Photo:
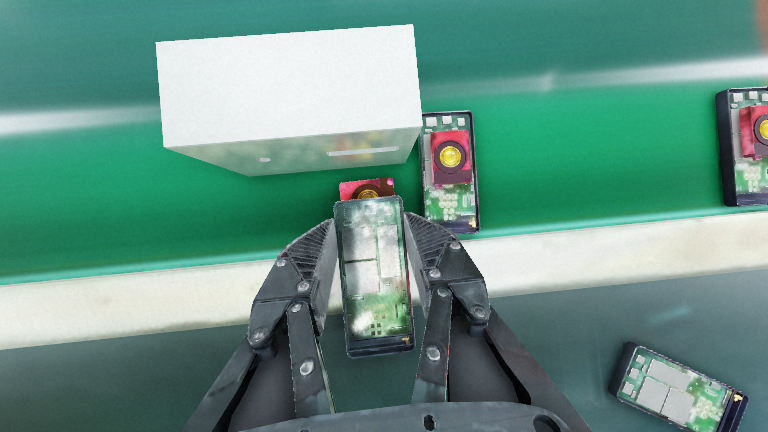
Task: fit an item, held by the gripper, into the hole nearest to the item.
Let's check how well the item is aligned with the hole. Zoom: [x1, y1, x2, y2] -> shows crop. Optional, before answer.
[180, 72, 540, 432]
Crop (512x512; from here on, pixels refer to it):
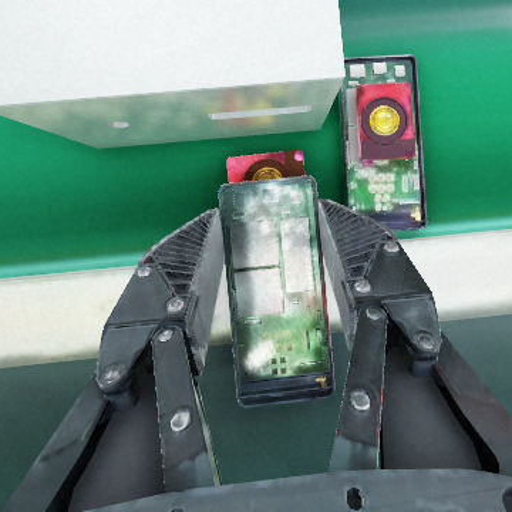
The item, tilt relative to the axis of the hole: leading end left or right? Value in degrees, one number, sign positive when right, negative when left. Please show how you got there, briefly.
Leading end at [267, 180]
50 mm back along its center line: [276, 276]
If it were straight, that would be at [276, 277]
The difference has a component of 0.9 px right
At about 1.95 px/mm, that's 0.9 / 1.95 = 0.5 mm
Its rear end leans asin(0.5 / 50) = 1° that way, so its leading end points left
Answer: -1
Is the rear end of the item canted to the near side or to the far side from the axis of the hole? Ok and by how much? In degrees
1 degree to the far side
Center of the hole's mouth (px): [260, 112]
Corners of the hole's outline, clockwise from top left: [207, 114], [312, 105], [310, 111], [211, 119]
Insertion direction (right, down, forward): [-0.09, -1.00, 0.02]
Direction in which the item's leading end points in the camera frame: [-0.10, -0.99, 0.00]
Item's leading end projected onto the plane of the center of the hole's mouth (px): [261, 114]
